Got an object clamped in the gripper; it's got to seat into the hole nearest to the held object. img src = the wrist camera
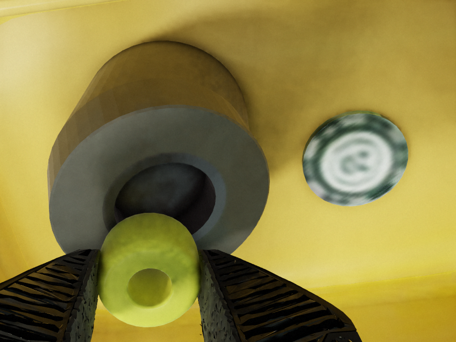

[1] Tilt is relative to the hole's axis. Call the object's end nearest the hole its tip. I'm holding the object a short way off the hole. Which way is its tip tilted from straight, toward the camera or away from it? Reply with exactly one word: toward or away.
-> away
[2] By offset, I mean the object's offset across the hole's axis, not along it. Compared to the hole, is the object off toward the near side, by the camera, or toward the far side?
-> Toward the far side, 9.9 mm.
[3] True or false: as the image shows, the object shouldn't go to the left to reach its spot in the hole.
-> True
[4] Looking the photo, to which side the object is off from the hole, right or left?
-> Left
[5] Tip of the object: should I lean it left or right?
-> Left.
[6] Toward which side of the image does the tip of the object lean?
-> Right
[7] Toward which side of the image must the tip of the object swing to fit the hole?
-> Left
